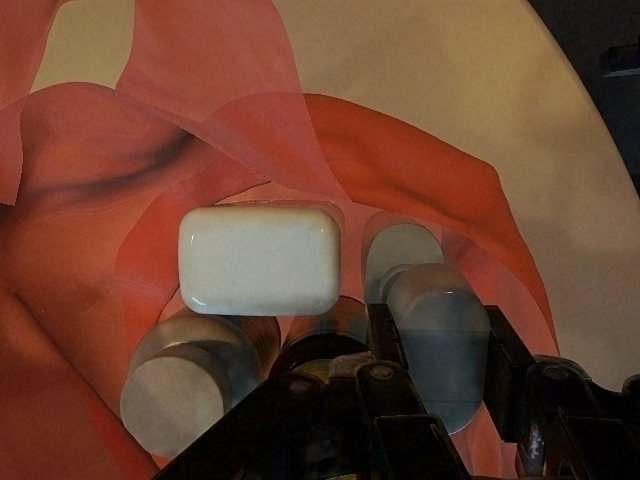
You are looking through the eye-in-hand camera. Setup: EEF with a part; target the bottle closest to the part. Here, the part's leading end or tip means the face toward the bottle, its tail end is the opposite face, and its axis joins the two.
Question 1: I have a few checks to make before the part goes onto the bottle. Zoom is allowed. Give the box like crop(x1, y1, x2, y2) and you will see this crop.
crop(320, 230, 530, 440)
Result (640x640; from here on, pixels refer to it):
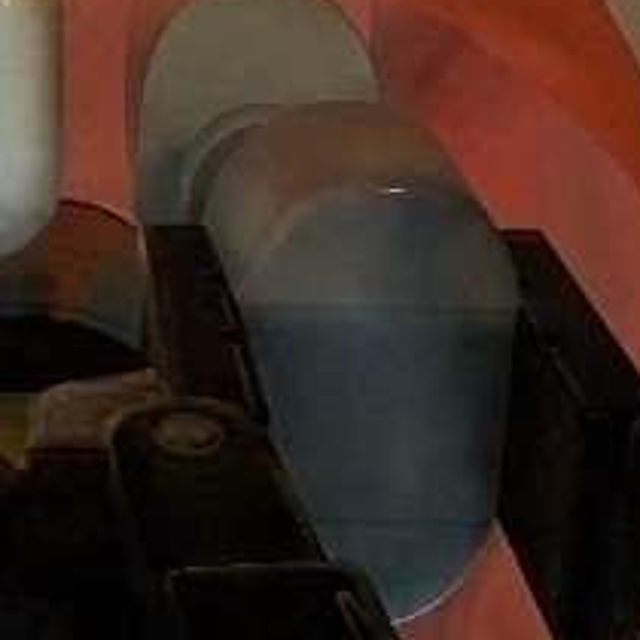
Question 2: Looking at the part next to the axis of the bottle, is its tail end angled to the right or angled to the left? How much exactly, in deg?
3° right
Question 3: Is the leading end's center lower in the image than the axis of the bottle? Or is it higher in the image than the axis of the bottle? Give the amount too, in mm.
9.3 mm lower
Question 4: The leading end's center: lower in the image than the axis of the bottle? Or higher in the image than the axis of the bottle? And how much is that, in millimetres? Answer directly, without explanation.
9.3 mm lower
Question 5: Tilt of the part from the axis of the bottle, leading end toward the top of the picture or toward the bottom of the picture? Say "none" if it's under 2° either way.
up
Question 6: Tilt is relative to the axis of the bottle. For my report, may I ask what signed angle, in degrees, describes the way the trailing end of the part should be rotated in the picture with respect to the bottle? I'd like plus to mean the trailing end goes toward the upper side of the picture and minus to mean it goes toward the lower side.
+11°
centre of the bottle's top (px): [273, 207]
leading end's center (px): [327, 312]
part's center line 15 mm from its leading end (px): [357, 386]
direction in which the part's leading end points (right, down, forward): [0.01, -0.29, 0.96]
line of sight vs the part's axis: 28°
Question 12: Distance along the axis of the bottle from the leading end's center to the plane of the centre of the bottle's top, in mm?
Hard to tell from nearly end-on: roughly 0 to 13 mm. A look from the side would help.
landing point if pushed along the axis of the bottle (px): [320, 296]
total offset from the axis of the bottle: 10.6 mm
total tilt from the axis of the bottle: 12°
